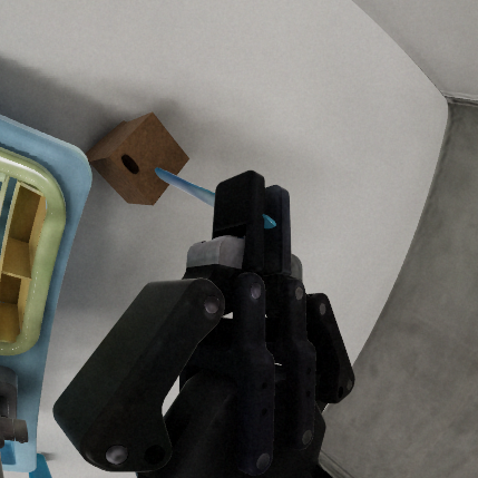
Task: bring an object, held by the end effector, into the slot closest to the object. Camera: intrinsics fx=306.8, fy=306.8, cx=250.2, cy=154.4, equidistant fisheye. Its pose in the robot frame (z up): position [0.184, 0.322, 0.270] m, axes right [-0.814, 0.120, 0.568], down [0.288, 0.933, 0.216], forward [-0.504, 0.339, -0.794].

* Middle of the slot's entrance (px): (130, 164)
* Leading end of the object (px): (157, 172)
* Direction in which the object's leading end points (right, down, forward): [-0.66, -0.15, 0.74]
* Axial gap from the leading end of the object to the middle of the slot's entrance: 20.6 mm
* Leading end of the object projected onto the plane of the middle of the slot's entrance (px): (142, 173)
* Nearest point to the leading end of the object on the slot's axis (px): (144, 162)
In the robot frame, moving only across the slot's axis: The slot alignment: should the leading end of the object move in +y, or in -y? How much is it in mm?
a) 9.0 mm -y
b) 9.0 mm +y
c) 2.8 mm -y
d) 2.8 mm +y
a
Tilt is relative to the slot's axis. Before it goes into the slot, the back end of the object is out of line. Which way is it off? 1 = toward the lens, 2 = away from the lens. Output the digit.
1
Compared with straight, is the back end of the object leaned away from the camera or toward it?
Toward the camera
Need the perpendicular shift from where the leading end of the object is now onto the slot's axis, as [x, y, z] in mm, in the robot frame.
[6.4, -9.0, -0.1]
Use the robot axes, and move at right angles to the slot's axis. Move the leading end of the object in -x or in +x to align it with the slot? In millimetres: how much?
6.4 mm +x
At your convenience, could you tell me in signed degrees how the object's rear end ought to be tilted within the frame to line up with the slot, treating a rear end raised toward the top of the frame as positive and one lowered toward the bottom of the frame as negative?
+13°
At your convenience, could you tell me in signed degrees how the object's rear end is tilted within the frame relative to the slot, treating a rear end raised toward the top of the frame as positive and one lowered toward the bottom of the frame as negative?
-13°
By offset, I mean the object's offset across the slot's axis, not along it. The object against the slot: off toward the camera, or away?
away
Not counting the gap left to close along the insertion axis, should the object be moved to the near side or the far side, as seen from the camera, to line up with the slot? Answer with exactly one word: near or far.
near
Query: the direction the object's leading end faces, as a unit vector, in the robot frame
[0.12, 0.03, -0.99]
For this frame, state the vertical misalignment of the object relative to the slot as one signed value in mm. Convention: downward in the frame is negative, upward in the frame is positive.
-7.2 mm
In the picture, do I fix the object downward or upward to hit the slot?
Fix it upward in the picture.
